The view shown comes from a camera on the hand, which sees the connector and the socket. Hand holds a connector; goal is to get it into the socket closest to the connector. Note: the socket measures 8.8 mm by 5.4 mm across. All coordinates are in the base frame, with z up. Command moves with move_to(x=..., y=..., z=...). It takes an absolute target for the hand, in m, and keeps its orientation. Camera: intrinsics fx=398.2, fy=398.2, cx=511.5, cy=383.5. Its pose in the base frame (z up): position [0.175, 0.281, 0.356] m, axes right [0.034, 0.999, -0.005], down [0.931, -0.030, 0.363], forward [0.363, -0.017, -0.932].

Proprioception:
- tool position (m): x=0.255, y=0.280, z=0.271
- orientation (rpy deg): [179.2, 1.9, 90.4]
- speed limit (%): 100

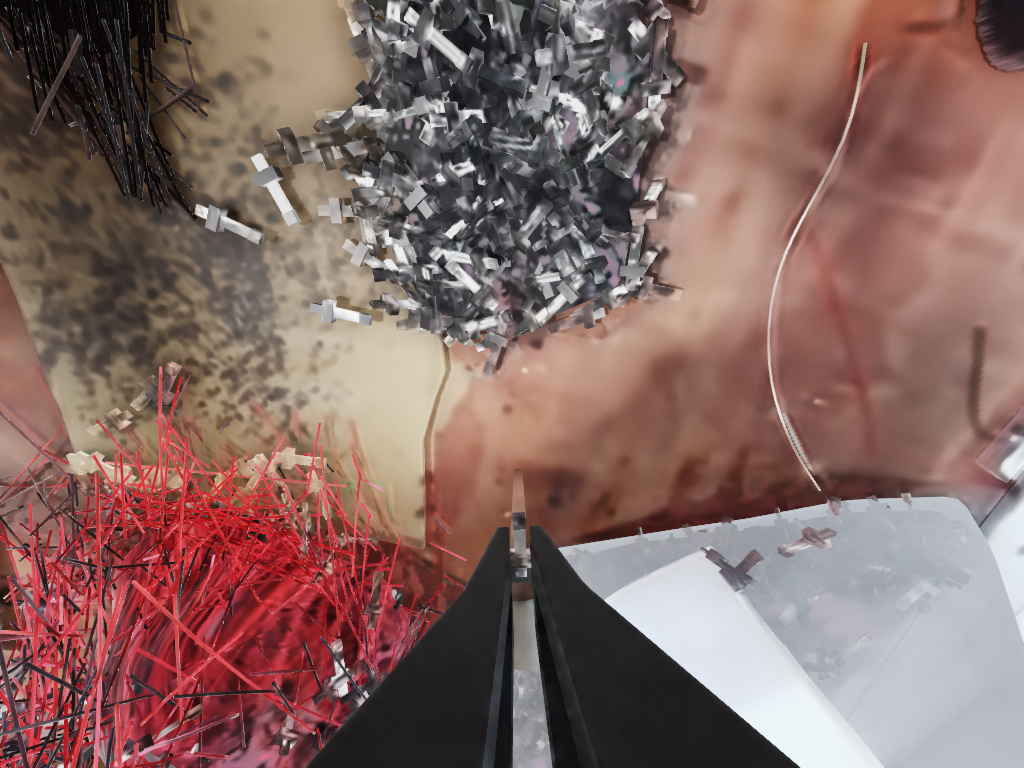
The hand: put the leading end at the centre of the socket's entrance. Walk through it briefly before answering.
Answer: Now at x=0.255, y=0.280, z=0.271
Move by x=0.002, y=-0.001, z=-0.002
x: 0.255 + 0.002 = 0.257
y: 0.280 - 0.001 = 0.279
z: 0.271 - 0.002 = 0.269
So: move_to(x=0.257, y=0.279, z=0.269)
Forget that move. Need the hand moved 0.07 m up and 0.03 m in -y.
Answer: move_to(x=0.255, y=0.250, z=0.341)
